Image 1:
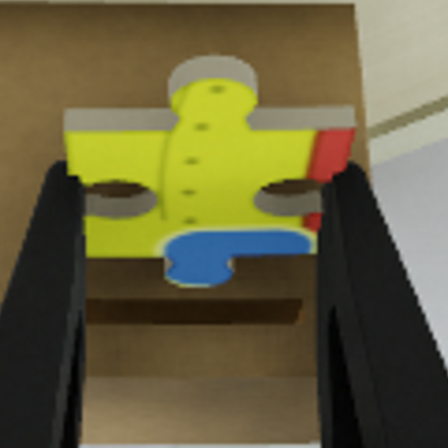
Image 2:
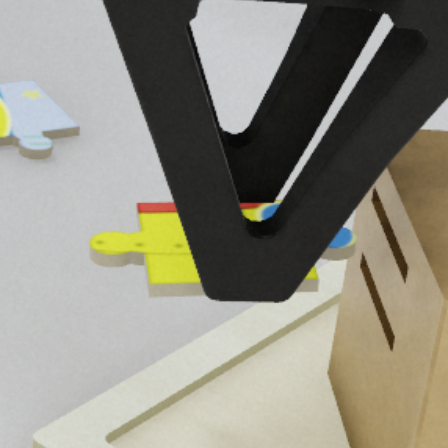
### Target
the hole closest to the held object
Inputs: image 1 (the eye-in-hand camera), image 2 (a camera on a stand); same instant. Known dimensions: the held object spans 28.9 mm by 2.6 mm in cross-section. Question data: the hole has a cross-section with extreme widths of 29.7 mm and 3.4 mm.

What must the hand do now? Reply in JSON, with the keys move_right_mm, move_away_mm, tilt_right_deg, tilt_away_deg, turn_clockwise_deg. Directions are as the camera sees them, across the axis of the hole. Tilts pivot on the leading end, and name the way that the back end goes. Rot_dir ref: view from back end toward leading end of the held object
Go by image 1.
{"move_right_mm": -0.4, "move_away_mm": -2.7, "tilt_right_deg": 0, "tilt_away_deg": -4, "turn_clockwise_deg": 1}
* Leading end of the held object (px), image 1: (197, 278)
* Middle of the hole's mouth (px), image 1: (190, 312)
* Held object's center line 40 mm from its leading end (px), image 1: (211, 109)
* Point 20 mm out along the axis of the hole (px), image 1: (195, 256)
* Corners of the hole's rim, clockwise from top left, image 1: (75, 298), (304, 298), (305, 323), (75, 323)
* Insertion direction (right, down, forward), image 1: [-0.01, 0.58, 0.82]
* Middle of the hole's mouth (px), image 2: (389, 232)
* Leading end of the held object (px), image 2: (355, 242)
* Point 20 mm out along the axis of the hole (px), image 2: (280, 228)
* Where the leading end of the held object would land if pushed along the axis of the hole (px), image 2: (386, 243)
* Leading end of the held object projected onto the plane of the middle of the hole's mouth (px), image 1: (195, 293)
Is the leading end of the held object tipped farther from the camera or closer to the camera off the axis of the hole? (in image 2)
Closer
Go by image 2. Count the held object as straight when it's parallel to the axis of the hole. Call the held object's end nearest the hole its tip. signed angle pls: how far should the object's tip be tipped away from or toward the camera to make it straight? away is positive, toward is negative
+2°
